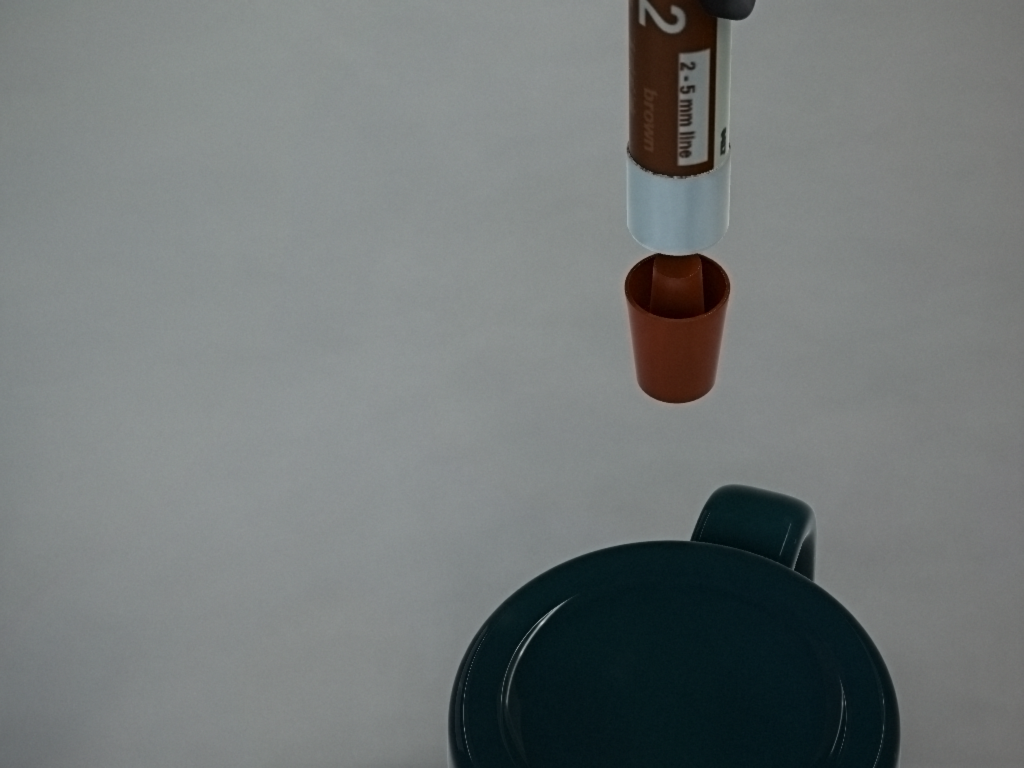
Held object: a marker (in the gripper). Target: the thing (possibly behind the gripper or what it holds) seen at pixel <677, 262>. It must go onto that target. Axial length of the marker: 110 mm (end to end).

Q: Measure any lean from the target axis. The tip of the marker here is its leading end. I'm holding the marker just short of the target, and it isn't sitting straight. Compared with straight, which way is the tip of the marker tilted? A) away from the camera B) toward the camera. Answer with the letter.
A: B
